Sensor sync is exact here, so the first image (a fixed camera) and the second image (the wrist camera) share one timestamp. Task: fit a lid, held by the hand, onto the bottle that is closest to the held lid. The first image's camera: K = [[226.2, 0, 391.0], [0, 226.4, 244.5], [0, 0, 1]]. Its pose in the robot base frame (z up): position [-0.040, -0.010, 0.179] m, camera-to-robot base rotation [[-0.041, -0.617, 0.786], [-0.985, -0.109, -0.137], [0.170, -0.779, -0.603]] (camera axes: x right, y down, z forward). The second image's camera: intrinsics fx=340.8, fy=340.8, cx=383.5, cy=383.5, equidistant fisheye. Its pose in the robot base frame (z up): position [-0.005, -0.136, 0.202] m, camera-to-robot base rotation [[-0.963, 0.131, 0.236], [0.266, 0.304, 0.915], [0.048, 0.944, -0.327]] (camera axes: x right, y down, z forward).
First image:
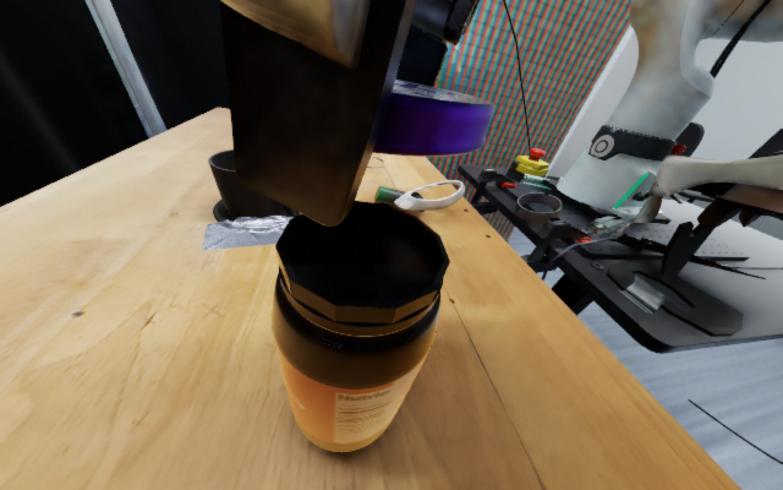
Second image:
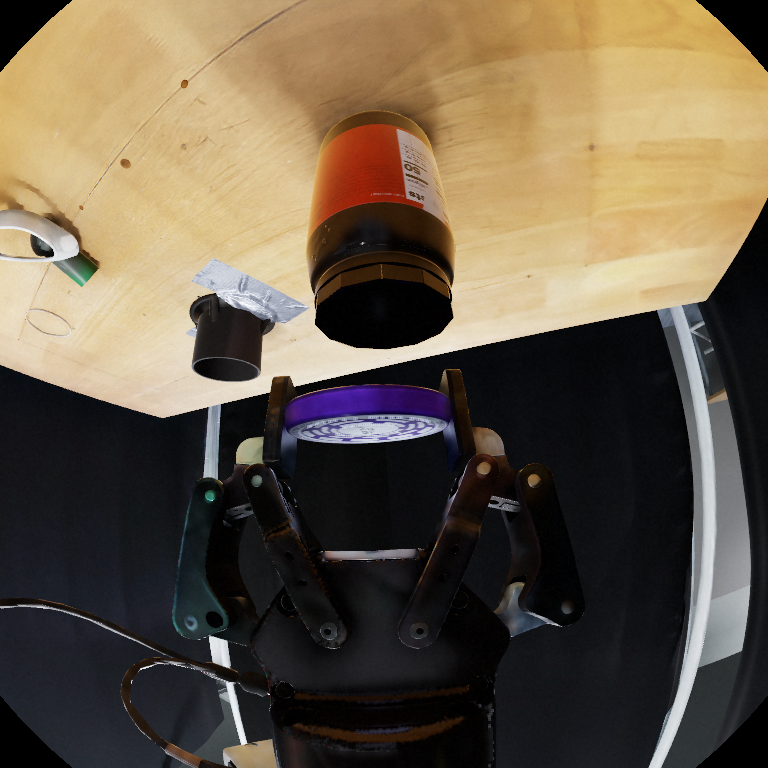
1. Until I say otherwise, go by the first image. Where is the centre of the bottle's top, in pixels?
[367, 239]

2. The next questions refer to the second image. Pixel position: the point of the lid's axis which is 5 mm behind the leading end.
[367, 421]

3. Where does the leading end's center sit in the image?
[367, 409]

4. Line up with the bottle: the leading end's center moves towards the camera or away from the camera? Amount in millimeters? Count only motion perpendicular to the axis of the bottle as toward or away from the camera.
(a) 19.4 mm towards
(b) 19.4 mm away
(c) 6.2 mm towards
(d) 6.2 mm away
c

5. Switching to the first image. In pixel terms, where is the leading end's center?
[369, 118]

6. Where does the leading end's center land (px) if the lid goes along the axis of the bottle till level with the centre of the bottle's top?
[359, 223]

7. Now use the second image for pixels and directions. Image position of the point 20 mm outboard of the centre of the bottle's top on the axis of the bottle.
[387, 363]

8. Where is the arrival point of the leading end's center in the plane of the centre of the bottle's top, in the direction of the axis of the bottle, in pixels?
[364, 328]

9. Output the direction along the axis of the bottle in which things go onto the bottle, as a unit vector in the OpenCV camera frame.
[-0.05, -0.94, 0.33]

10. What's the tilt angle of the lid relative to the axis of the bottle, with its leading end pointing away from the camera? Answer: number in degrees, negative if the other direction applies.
-1

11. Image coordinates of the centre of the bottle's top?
[384, 320]
